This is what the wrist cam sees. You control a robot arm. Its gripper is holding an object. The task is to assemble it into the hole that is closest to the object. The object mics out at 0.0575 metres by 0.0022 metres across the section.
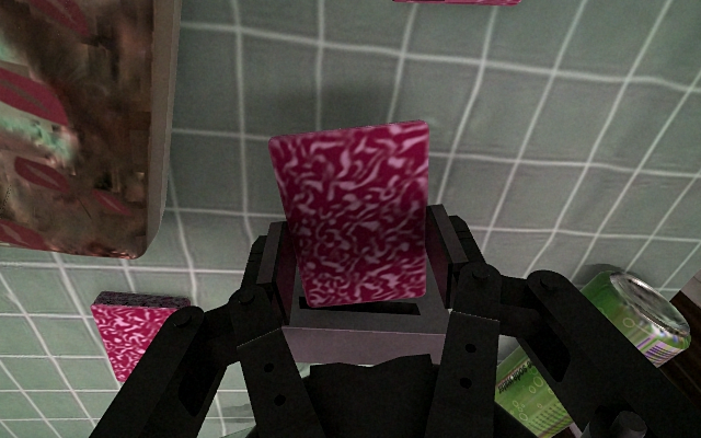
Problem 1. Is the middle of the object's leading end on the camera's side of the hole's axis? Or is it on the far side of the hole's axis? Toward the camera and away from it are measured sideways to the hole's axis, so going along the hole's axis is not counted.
camera's side
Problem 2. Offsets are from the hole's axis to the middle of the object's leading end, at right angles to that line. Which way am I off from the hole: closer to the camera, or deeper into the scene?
Closer to the camera.
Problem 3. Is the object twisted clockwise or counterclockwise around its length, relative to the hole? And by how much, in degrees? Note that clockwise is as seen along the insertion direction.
clockwise, 1.6°
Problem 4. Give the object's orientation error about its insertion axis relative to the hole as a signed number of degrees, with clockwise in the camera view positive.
1.6°
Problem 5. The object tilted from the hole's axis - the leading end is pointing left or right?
right
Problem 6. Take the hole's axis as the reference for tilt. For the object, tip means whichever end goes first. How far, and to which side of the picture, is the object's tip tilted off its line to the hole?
14.6° to the right
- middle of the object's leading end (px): (365, 302)
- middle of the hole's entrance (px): (360, 305)
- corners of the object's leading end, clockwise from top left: (309, 305), (422, 294), (423, 298), (309, 309)
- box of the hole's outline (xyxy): [298, 296, 420, 315]
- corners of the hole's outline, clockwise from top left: (299, 296), (417, 303), (420, 315), (298, 308)
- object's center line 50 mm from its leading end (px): (356, 218)
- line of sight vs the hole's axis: 42.4°
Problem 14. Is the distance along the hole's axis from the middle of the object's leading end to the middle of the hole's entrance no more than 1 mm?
no
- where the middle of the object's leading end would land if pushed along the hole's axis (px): (361, 315)
